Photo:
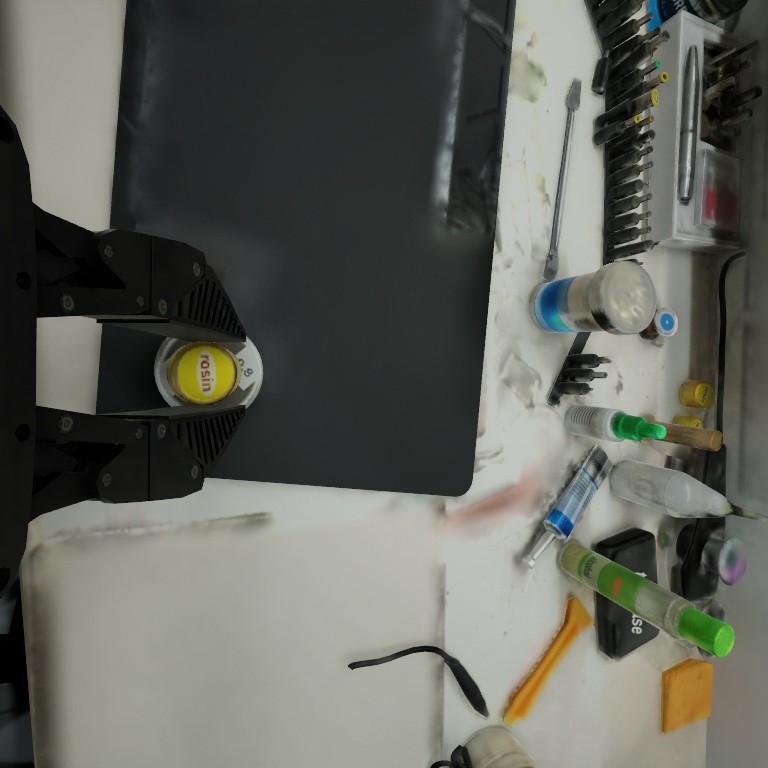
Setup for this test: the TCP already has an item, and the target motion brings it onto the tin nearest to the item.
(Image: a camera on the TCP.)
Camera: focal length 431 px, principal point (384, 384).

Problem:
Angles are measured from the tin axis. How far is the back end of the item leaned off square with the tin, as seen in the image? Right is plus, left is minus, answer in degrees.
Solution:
17.3°

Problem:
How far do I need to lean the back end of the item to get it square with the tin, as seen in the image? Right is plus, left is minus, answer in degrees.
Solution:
-17.3°

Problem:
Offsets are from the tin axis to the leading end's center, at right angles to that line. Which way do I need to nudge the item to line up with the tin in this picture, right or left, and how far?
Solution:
Right, 6.2 mm

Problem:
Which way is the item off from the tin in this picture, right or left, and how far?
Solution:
Left, 6.2 mm

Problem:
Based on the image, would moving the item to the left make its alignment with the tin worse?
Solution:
Yes
